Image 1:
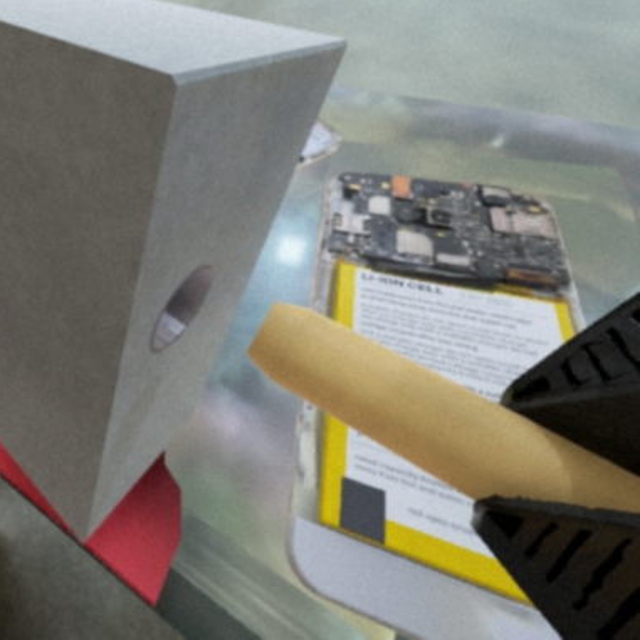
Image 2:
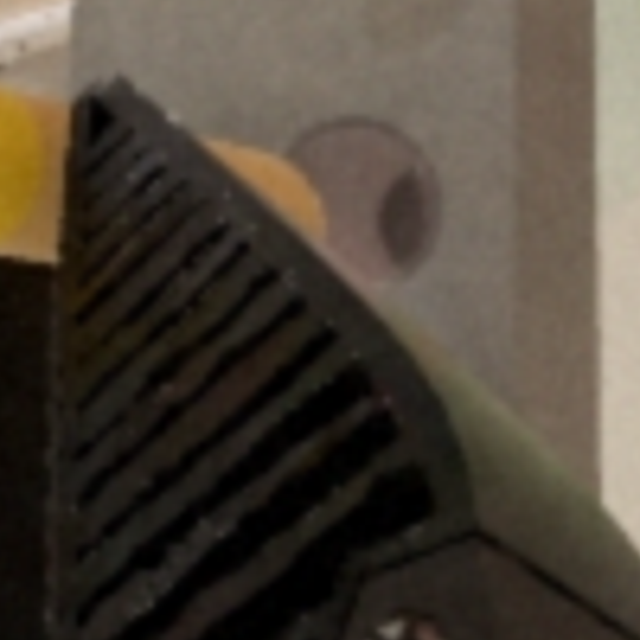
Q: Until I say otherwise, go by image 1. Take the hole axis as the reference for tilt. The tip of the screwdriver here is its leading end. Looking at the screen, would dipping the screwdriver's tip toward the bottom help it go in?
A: No

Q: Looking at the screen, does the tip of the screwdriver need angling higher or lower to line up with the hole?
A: Higher

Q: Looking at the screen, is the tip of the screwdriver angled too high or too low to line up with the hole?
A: Too low

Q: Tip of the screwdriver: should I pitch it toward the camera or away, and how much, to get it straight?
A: Away, 7°

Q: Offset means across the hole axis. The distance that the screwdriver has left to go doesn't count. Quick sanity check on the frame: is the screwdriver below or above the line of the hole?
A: Above

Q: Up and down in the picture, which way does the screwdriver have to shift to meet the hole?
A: Down
